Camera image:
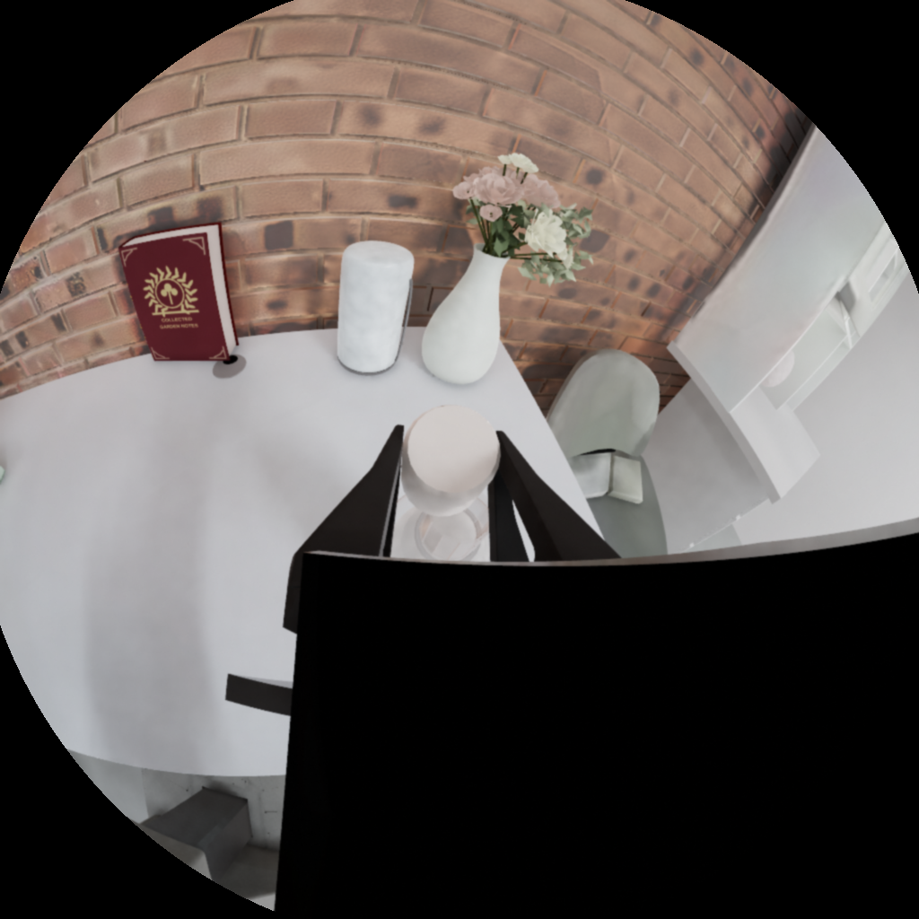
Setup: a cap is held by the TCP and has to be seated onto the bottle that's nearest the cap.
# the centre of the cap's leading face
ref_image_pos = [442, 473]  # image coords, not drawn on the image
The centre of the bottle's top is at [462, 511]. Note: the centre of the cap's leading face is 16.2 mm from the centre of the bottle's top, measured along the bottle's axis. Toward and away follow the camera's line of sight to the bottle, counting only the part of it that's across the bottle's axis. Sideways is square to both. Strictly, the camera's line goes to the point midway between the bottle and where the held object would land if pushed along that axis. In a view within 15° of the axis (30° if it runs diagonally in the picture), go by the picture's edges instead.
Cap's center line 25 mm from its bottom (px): [451, 452]
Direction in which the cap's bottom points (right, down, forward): [-0.17, 0.35, 0.92]
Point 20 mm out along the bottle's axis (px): [474, 491]
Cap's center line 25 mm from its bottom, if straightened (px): [457, 438]
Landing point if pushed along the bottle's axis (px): [435, 491]
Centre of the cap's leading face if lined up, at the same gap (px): [472, 495]
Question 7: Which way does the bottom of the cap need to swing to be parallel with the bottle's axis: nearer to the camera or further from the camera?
Nearer
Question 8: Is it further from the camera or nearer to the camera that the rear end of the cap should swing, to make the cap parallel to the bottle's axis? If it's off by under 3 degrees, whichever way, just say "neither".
Further
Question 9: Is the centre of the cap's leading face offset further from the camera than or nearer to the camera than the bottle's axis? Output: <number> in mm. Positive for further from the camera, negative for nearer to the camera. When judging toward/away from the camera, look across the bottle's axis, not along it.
3.2
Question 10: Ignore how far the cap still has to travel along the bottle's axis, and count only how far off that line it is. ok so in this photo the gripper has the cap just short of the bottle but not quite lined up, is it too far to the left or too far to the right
too far to the left
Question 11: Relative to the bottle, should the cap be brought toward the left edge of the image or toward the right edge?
It should be brought toward the right edge.
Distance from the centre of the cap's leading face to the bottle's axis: 15.7 mm
